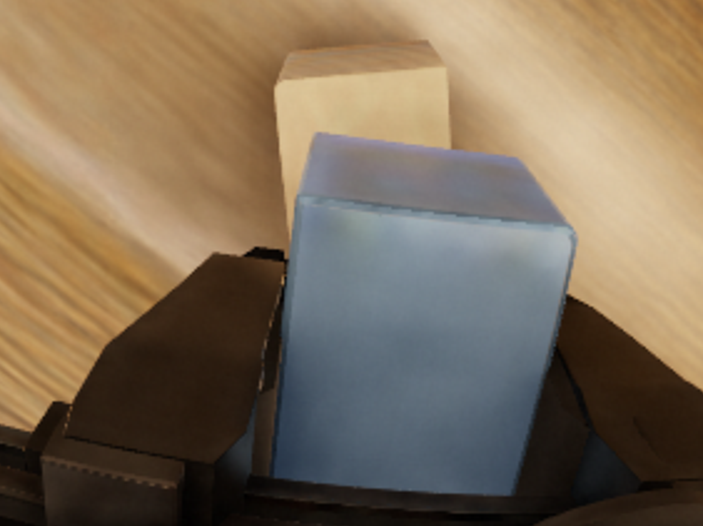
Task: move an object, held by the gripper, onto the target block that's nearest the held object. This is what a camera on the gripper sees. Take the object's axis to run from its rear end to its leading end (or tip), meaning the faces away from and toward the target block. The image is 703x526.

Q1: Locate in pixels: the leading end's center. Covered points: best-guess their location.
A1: (392, 337)
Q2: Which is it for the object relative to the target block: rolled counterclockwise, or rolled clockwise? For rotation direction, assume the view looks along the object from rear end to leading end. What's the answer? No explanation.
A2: clockwise
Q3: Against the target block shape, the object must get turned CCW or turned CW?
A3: CCW
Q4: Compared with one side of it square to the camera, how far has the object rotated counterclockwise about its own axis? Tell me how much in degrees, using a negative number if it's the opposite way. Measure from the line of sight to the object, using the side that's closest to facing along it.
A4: -12
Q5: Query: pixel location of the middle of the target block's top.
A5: (372, 239)
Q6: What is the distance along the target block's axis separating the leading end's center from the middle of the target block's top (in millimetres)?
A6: 26.2 mm
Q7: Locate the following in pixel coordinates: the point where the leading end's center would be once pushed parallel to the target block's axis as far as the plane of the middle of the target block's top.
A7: (384, 265)
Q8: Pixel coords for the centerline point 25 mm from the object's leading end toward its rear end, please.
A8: (399, 431)
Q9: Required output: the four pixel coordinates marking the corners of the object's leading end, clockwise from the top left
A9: (313, 130), (528, 155), (456, 499), (273, 481)
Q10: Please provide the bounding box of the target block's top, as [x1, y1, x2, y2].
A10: [271, 64, 460, 387]
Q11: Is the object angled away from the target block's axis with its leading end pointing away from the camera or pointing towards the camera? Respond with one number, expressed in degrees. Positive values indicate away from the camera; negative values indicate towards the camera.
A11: +2
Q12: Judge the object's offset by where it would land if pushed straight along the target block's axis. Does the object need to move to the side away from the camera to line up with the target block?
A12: No
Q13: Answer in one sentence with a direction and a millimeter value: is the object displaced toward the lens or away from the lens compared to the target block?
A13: It is displaced 5.2 mm away from the lens.
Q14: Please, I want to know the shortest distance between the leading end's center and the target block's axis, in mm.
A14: 5.5 mm
